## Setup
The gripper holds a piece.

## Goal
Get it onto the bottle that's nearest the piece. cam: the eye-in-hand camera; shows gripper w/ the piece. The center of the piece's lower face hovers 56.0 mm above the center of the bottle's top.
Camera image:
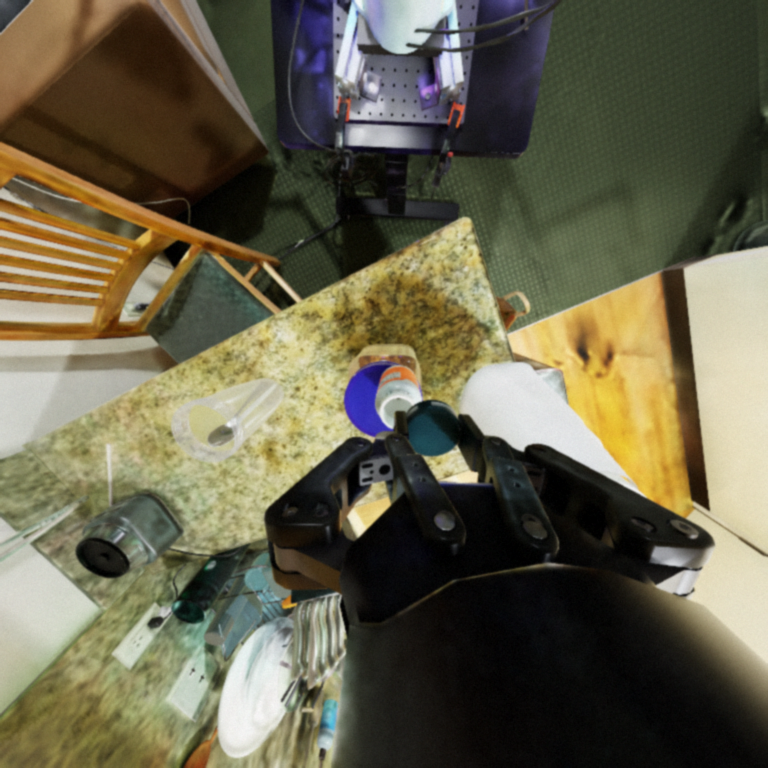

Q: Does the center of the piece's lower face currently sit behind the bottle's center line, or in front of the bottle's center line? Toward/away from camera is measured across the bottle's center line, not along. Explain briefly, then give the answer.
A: Leading end at [430, 423], bottle at [398, 413]
Gap along the axis ≈ 56.0 mm
Pushed straight on, it lands at [422, 396]
Its miss has a component of 13.9 px toward the viewer
Scale that way ≈ 0.98 px/mm
Offset = 13.9 / 0.98 = 14.2 mm
=> in front

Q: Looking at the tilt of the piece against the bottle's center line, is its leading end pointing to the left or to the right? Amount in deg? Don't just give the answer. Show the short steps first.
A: Leading end at [430, 423]
10 mm back along its center line: [432, 431]
If it were straight, that would be at [431, 429]
The difference has a component of 0.0 px to the right
At about 1.5 px/mm, that's 0.0 / 1.5 = 0.0 mm
Its rear end leans asin(0.0 / 10) = 0° that way
=> 0 deg

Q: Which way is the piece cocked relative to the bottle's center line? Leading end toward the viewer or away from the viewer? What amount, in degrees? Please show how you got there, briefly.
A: If it were straight, the piece would be seen about 27° from end-on
It's seen about 35° from end-on
Its rear end leans 35 - 27 = 8° away from the viewer, so its leading end points toward the viewer
=> 8 deg toward

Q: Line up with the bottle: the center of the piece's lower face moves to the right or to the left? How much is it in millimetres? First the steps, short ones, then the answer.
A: Leading end at [430, 423], bottle at [398, 413]
Gap along the axis ≈ 56.0 mm
Pushed straight on, it lands at [422, 396]
Its miss has a component of 25.8 px to the right
Scale that way ≈ 1.05 px/mm
Offset = 25.8 / 1.05 = 24.6 mm
=> 24.6 mm left

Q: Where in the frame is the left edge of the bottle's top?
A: [379, 415]

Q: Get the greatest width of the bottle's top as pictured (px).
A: 38

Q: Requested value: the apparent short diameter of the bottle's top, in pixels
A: 34

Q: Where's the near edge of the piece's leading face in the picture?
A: [427, 399]

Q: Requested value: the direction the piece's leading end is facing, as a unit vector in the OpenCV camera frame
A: [0.04, -0.42, 0.91]

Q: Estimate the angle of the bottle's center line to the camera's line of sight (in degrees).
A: 24
